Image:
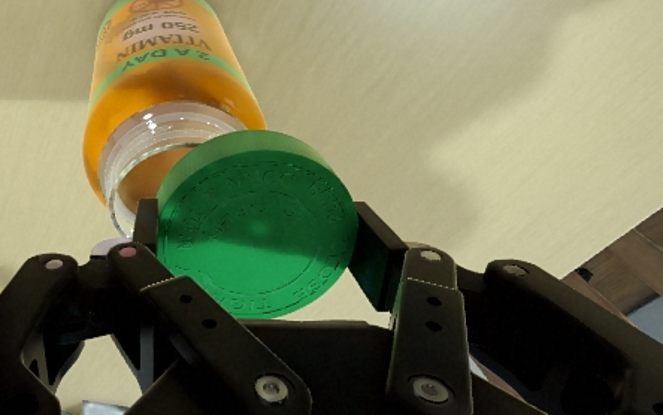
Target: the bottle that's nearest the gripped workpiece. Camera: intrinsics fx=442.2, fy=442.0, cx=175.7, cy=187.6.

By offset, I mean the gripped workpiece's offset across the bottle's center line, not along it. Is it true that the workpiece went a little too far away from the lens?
No
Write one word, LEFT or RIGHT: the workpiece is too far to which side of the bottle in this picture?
RIGHT
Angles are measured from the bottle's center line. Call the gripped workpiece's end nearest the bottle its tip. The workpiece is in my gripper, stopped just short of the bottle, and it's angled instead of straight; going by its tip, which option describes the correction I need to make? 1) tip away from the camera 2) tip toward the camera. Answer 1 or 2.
2
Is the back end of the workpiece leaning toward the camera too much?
Yes
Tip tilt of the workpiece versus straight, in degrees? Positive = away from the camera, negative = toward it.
+11°
